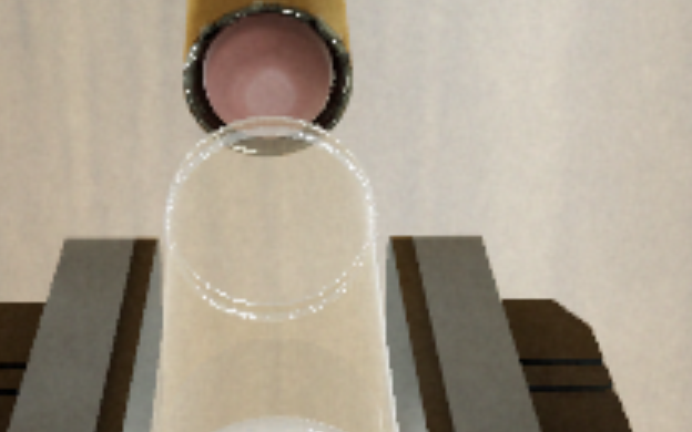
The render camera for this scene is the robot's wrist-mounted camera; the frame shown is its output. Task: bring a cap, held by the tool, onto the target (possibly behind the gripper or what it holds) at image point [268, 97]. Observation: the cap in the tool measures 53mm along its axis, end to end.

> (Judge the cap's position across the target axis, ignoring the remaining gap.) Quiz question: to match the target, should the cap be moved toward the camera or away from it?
Toward it

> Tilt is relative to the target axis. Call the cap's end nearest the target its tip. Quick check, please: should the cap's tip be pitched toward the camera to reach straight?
Yes
